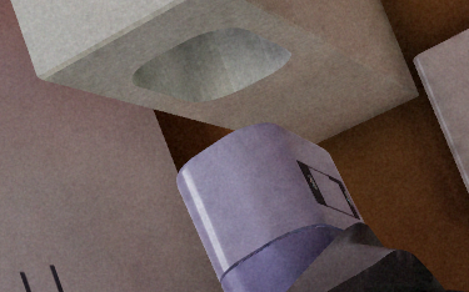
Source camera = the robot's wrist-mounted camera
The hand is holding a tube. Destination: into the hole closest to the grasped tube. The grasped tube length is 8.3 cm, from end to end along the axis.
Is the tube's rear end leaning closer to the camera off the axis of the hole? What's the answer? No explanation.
Yes

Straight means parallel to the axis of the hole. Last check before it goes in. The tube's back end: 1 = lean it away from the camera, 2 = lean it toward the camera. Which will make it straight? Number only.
1

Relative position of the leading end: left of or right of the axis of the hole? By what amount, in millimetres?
0 mm

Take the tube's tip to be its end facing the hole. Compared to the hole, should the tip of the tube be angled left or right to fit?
Right.

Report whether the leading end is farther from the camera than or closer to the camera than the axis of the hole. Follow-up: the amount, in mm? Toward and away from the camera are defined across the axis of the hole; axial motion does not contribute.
0 mm
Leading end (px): (254, 165)
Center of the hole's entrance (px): (215, 67)
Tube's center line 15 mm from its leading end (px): (288, 237)
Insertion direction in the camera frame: [-0.34, -0.93, 0.16]
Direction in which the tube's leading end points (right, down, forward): [-0.38, -0.86, 0.33]

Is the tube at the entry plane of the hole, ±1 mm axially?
No
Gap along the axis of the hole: 20 mm
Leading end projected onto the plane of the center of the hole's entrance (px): (217, 67)
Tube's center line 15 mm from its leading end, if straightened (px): (283, 243)
